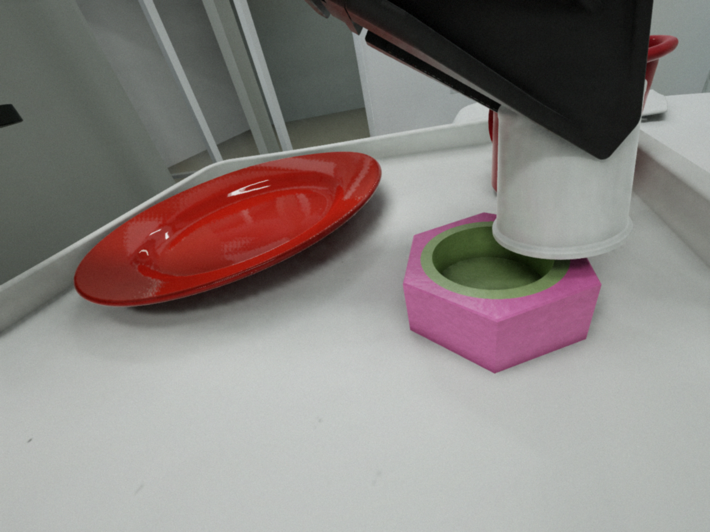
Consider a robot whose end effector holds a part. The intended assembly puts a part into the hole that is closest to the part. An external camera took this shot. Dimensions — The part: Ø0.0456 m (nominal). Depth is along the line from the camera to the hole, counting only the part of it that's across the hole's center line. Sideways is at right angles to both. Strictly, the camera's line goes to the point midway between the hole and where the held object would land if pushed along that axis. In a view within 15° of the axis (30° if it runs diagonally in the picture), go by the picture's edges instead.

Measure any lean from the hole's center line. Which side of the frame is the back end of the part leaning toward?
Left
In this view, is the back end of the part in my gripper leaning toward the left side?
Yes
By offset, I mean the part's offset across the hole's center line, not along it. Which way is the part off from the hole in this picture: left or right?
right
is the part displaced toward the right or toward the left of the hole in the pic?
toward the right
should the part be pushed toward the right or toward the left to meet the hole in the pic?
toward the left
